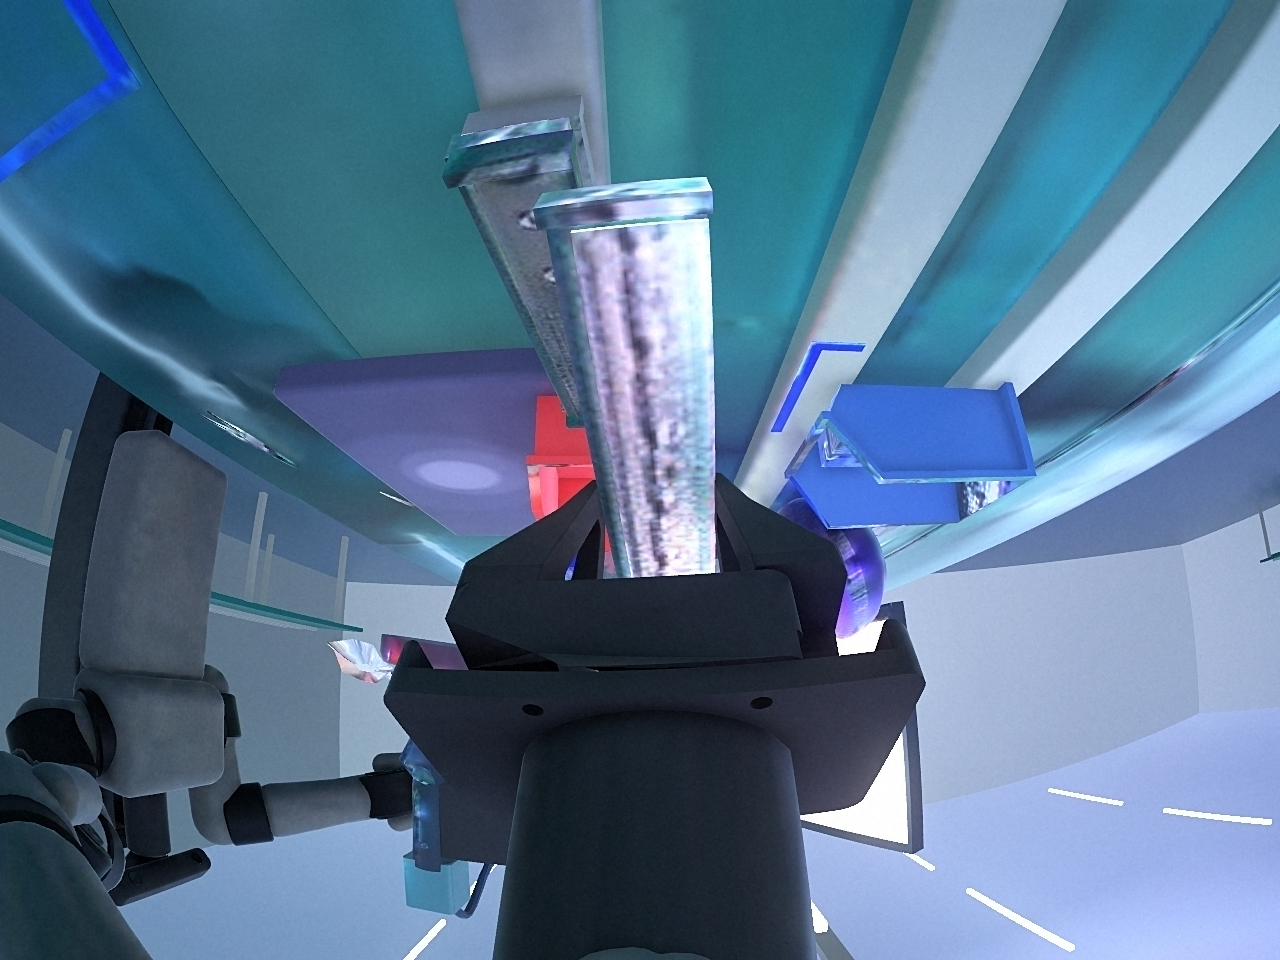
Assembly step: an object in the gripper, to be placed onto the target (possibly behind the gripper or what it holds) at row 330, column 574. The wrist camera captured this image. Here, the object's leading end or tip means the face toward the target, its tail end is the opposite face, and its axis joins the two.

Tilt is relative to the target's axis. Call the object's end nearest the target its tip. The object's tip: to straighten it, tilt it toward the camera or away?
Toward, by 26°.

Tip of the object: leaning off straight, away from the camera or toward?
Away

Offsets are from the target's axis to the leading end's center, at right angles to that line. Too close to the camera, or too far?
Too close.

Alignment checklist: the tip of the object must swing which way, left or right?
left

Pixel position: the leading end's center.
[655, 465]

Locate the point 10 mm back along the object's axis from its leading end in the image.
[655, 487]

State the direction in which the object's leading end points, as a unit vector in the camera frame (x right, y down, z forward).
[0.00, -0.70, 0.72]

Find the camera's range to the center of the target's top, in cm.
23.9 cm

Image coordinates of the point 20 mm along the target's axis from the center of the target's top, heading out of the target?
[572, 371]

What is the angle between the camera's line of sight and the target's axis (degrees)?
55

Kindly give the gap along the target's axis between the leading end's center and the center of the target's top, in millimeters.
69.6

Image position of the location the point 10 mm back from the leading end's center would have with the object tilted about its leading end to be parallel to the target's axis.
[655, 494]

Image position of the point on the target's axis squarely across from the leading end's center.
[567, 487]
